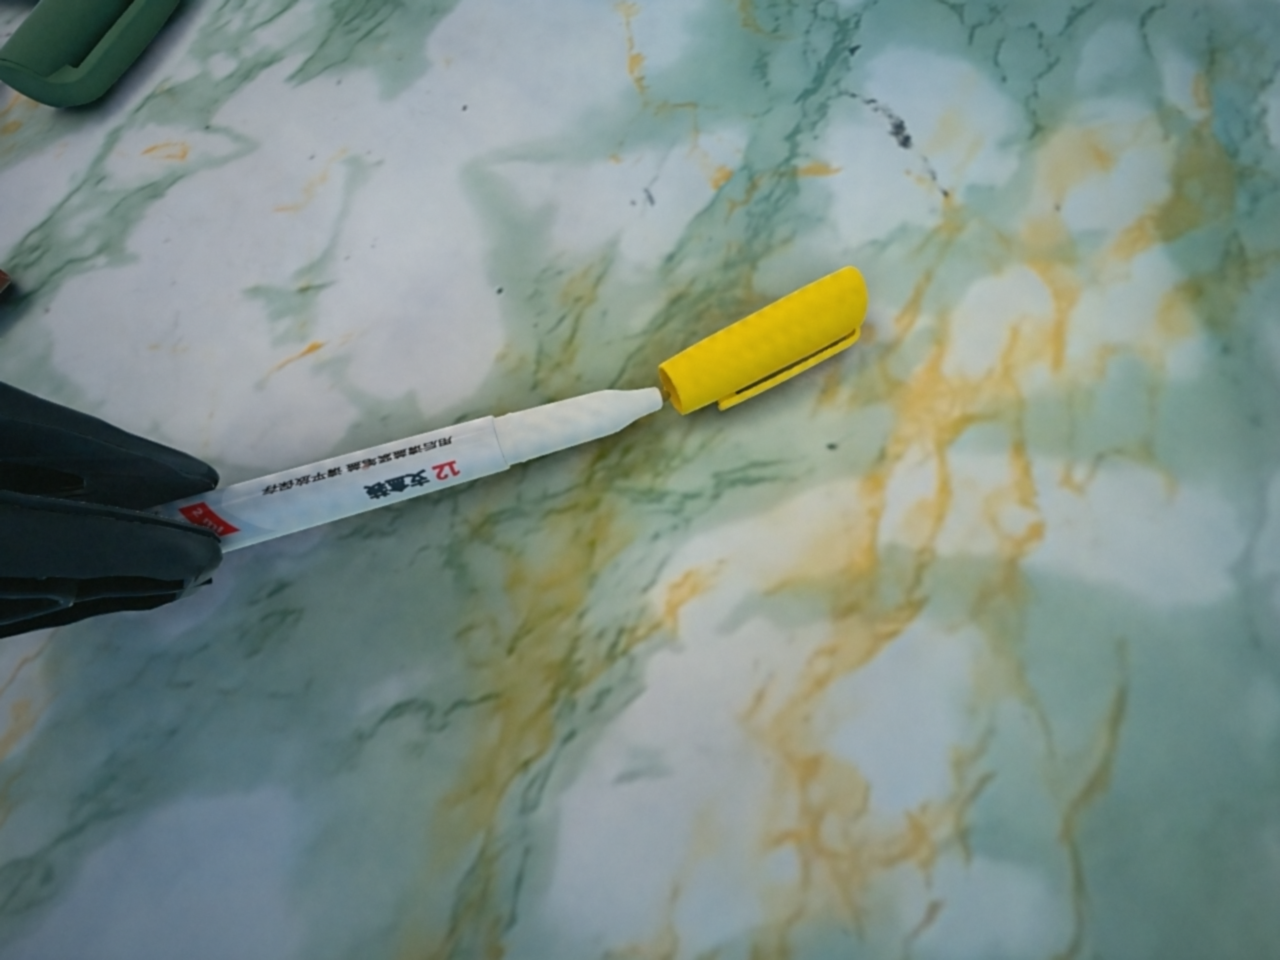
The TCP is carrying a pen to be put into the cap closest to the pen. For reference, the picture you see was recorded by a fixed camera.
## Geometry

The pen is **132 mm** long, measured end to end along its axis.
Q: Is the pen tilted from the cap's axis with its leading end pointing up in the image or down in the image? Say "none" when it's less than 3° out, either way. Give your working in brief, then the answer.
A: Leading end at [670, 394]
50 mm back along its center line: [403, 469]
If it were straight, that would be at [430, 517]
The difference has a component of 54.0 px up in the image
At about 5.67 px/mm, that's 54.0 / 5.67 = 9.5 mm
Its rear end leans asin(9.5 / 50) = 11° that way, so its leading end points down in the image
Answer: Down
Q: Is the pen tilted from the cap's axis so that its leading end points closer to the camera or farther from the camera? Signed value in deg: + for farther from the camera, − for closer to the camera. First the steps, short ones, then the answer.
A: If it were straight, the pen would be seen about 78° from end-on
It's seen about 75° from end-on
Its rear end leans 78 - 75 = 3° closer to the camera, so its leading end points farther from the camera
Answer: 3
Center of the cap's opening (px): [670, 390]
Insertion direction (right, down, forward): [0.88, -0.46, 0.07]
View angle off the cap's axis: 78°
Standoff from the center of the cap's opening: 0.6 mm
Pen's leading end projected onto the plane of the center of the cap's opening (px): [673, 392]
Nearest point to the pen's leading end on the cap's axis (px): [668, 392]
